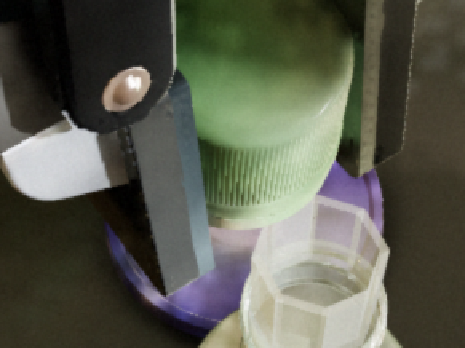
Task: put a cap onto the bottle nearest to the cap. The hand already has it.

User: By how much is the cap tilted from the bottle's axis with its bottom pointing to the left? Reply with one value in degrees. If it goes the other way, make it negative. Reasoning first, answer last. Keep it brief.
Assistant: Bottom at [236, 143]
20 mm back along its center line: [241, 57]
If it were straight, that would be at [235, 47]
The difference has a component of 7.2 px to the right
At about 8.84 px/mm, that's 7.2 / 8.84 = 0.8 mm
Its top leans asin(0.8 / 20) = 2° that way, so its bottom points to the left
Answer: 2
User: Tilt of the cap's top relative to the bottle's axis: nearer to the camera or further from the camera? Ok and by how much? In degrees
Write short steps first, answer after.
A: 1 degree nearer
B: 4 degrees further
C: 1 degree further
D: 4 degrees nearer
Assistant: Bottom at [236, 143]
20 mm back along its center line: [241, 57]
If it were straight, that would be at [235, 47]
The difference has a component of 9.4 px nearer to the camera
At about 7.2 px/mm, that's 9.4 / 7.2 = 1.3 mm
Its top leans asin(1.3 / 20) = 4° that way, so its bottom points further from the camera
Answer: D
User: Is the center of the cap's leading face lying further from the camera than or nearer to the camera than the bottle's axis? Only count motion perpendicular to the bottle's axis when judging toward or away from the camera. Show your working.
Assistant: Bottom at [236, 143], bottle at [320, 253]
Gap along the axis ≈ 27.3 mm
Pushed straight on, it lands at [237, 241]
Its miss has a component of 7.5 px further from the camera
Scale that way ≈ 5.89 px/mm
Offset = 7.5 / 5.89 = 1.3 mm
Answer: Further
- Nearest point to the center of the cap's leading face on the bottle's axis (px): [333, 156]
